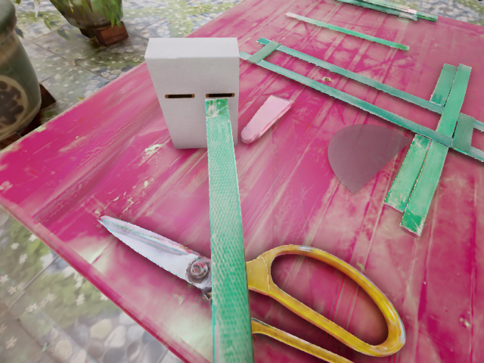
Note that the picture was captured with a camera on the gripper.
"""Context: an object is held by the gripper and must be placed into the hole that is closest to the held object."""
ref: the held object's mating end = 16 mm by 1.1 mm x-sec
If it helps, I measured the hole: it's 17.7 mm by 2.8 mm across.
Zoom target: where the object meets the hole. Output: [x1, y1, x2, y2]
[160, 80, 260, 180]
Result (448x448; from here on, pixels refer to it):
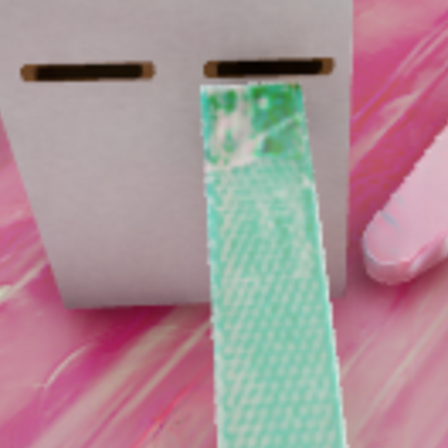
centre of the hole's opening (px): (269, 68)
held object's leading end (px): (250, 86)
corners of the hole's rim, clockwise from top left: (214, 62), (322, 59), (322, 74), (216, 76)
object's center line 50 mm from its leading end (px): (265, 352)
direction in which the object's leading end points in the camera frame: [-0.09, -0.87, 0.49]
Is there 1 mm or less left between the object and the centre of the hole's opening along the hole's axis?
no
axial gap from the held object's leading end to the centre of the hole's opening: 12.5 mm
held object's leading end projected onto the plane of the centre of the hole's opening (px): (249, 36)
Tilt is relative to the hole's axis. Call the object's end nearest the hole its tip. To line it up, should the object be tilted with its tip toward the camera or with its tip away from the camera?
Tilt it 3° with its tip away from the camera.
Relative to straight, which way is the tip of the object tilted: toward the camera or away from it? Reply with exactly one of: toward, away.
toward
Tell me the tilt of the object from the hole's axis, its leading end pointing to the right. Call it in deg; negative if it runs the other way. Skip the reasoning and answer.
-1
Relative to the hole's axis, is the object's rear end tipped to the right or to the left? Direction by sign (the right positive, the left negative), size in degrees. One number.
+1
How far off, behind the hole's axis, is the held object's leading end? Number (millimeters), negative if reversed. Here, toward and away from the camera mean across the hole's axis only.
-5.9
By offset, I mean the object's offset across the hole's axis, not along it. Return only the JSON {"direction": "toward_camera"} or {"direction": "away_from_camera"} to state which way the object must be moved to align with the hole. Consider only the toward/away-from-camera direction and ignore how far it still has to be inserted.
{"direction": "away_from_camera"}
